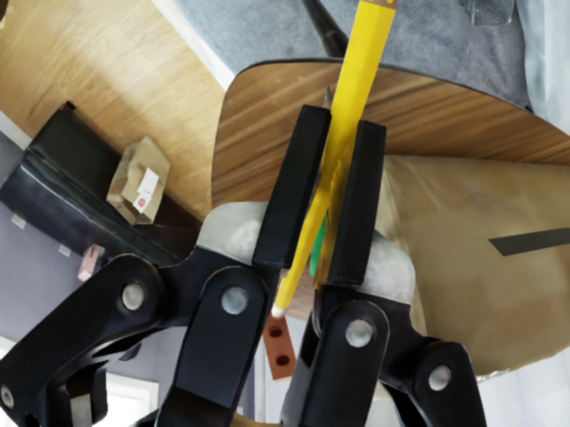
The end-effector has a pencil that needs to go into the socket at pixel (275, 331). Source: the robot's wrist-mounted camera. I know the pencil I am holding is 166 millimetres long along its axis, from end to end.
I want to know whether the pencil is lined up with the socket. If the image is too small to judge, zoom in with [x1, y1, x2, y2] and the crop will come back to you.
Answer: [240, 270, 340, 370]
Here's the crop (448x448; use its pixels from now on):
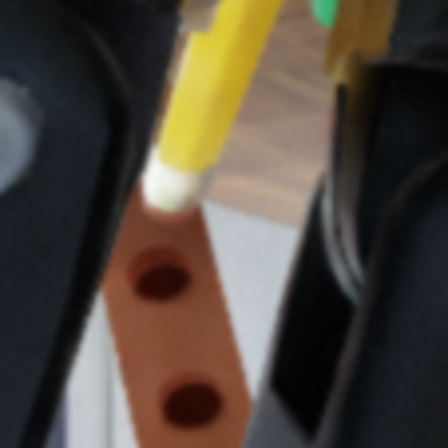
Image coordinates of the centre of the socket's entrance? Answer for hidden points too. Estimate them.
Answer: [159, 274]
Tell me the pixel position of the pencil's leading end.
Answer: [169, 202]
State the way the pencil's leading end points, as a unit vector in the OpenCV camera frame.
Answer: [-0.14, 0.64, 0.75]
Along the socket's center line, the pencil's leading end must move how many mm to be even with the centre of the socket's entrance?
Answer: Can't tell exactly from nearly end-on: about 7 to 26 mm. A look from the side would settle it.
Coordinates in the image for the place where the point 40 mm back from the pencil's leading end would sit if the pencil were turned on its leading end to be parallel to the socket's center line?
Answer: [140, 91]
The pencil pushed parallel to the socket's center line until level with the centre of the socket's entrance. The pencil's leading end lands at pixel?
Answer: [175, 225]
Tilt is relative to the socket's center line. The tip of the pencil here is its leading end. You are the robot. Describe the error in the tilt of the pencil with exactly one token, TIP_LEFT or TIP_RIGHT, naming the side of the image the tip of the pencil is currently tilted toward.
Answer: TIP_LEFT
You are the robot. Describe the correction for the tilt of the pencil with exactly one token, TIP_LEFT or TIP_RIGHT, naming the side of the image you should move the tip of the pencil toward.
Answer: TIP_RIGHT
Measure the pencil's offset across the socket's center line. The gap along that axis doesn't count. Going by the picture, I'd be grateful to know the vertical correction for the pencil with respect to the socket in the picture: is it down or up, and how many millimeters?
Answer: Down, 6.7 mm
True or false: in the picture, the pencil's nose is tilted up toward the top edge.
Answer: False
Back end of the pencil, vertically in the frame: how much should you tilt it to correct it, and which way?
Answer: 5°, down
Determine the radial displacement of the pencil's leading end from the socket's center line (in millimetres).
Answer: 7.0 mm
